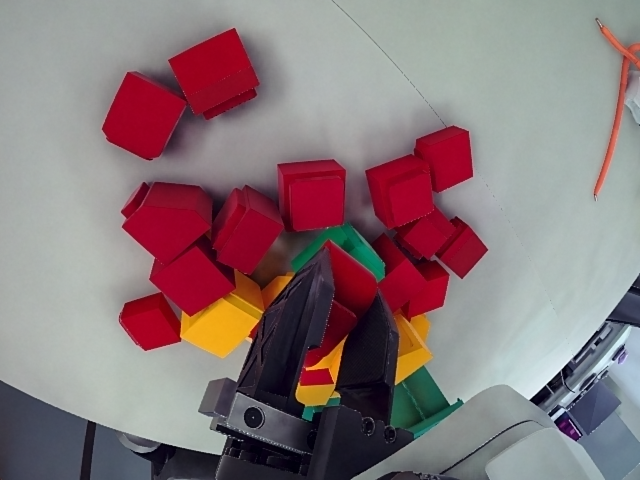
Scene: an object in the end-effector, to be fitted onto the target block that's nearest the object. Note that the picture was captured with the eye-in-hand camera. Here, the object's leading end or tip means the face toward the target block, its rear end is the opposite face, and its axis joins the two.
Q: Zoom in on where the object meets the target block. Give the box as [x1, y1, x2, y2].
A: [180, 110, 460, 390]
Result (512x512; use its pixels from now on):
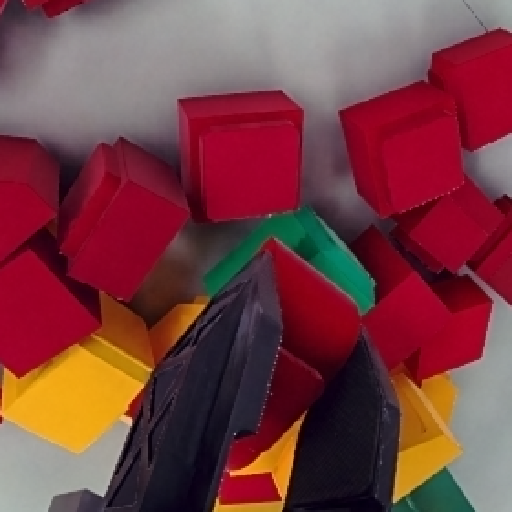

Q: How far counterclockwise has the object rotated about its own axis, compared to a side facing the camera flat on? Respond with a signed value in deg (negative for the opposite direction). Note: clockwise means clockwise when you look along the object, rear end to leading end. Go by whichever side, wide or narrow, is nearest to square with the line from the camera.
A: +31.0

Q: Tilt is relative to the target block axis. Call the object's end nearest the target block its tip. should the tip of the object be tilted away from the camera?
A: no

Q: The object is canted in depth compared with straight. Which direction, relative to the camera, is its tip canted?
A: Away from the camera

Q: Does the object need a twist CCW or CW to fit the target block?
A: It needs a 5.9° twist CW.

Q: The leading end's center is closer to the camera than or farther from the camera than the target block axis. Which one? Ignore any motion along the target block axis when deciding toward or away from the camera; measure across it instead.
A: Closer

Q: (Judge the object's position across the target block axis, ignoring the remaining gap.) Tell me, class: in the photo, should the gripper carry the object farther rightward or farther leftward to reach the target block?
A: It should carry it farther rightward.
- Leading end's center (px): [239, 353]
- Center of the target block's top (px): [303, 318]
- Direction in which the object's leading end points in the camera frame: [-0.22, -0.31, 0.93]
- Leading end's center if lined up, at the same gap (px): [316, 341]
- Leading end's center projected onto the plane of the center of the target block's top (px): [229, 328]
